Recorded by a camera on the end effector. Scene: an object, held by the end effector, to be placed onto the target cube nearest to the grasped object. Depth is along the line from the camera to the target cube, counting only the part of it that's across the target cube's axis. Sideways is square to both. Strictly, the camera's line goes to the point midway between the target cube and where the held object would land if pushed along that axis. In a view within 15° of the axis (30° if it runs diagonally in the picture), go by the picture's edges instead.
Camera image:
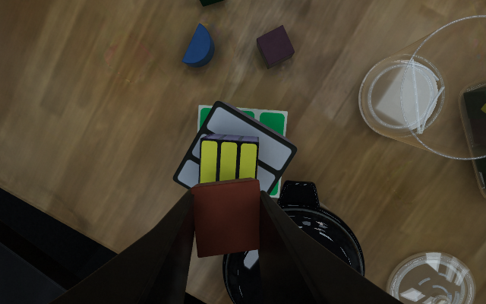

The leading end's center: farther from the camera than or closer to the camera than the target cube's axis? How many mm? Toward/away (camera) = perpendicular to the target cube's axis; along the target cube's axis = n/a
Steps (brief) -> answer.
Leading end at (227, 208), target cube at (227, 169)
Gap along the axis ≈ 10.2 mm
Pushed straight on, it lands at (229, 201)
Its miss has a component of 28.7 px farther from the camera
Scale that way ≈ 1.97 px/mm
Offset = 28.7 / 1.97 = 14.6 mm
So: 14.6 mm farther
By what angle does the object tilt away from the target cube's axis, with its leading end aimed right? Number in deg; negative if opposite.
-3
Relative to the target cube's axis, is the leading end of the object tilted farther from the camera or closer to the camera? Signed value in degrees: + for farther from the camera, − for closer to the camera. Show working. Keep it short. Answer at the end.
Leading end at (227, 208)
20 mm back along its center line: (228, 215)
If it were straight, that would be at (221, 226)
The difference has a component of 11.6 px closer to the camera
At about 2.45 px/mm, that's 11.6 / 2.45 = 4.7 mm
Its rear end leans asin(4.7 / 20) = 14° that way, so its leading end points farther from the camera
So: 14
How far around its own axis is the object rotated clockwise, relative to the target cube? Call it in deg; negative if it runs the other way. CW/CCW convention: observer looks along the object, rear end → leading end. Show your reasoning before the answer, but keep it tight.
Across its leading end, its midline runs from (199, 211) to (254, 204)
Matched to the target cube, that would run from (199, 206) to (255, 209)
So it's rolled about 10° counterclockwise
So: -10
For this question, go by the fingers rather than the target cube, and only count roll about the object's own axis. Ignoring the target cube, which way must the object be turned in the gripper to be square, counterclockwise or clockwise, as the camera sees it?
It must be turned clockwise in the gripper.
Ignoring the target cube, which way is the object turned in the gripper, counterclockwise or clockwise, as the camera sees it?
It's turned counterclockwise in the gripper.
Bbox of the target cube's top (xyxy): [197, 138, 259, 200]
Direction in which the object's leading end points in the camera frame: [-0.08, 0.06, 1.00]
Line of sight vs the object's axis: 8°
